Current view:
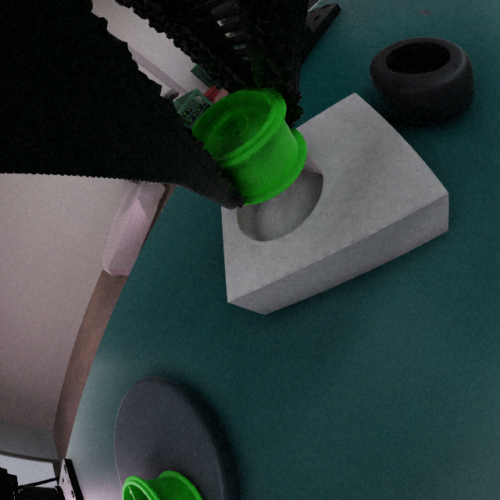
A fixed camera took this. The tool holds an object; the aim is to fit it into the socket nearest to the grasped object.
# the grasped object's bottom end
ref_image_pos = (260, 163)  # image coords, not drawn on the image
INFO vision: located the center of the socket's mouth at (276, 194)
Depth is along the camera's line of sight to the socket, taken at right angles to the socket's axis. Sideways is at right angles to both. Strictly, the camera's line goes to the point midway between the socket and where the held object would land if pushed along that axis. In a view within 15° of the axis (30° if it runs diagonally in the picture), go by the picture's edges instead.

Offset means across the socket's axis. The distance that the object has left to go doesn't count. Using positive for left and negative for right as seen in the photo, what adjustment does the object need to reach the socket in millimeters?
+4.0 mm

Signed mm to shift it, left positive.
4.0 mm

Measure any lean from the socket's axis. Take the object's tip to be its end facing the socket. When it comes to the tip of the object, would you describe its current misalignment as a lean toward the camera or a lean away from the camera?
Away

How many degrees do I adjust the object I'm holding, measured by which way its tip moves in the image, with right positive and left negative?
6°

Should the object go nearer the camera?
Yes

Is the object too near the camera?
No
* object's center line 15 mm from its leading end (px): (239, 135)
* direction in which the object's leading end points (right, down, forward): [0.47, 0.33, 0.82]
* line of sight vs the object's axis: 47°
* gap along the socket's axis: 12.3 mm
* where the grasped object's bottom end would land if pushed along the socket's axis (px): (280, 183)
